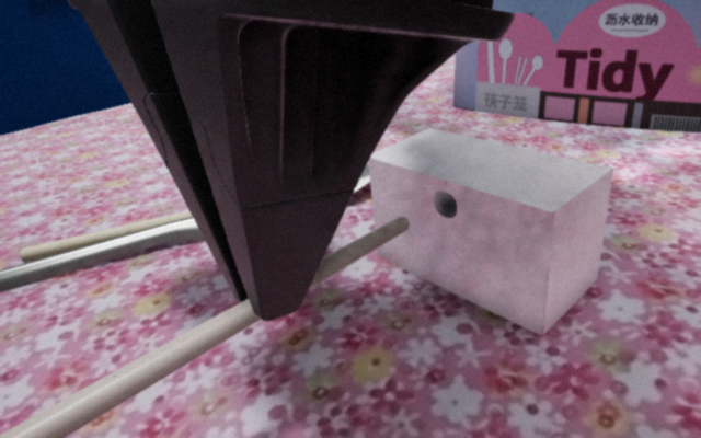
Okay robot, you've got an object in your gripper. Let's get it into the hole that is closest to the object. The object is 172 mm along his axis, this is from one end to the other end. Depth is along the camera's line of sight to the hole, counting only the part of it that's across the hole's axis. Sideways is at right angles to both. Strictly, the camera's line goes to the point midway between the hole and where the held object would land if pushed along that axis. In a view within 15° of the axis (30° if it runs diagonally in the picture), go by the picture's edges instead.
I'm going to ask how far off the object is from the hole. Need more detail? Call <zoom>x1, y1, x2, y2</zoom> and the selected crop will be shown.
<zoom>310, 110, 490, 290</zoom>
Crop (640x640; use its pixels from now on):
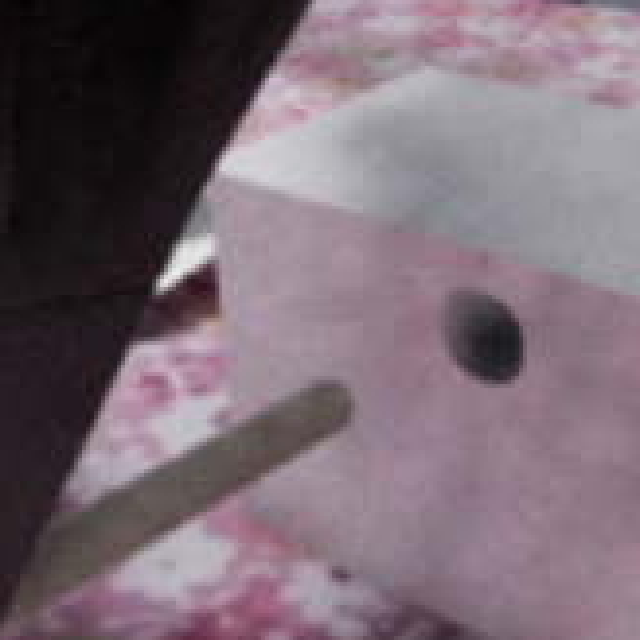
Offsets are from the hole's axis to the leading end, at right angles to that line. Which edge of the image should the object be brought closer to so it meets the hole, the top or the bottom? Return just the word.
bottom
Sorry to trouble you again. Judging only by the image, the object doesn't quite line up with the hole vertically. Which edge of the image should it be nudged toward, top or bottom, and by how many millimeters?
Bottom, 1.5 mm
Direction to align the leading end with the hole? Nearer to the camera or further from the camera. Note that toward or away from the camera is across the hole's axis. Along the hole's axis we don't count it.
Further
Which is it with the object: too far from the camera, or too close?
Too close to the camera, 1.6 mm.
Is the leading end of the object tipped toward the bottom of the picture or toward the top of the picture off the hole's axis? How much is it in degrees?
0°
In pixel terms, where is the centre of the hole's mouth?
(481, 336)
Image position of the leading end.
(338, 399)
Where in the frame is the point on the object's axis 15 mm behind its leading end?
(208, 474)
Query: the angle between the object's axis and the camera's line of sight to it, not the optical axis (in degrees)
51
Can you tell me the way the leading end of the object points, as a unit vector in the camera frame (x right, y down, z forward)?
[0.74, -0.39, 0.55]
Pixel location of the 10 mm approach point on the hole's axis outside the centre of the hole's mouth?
(408, 380)
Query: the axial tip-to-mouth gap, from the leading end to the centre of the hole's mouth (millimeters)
19.0
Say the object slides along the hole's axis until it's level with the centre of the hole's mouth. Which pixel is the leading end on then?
(483, 315)
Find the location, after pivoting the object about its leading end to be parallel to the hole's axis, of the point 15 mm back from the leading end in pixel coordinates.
(208, 475)
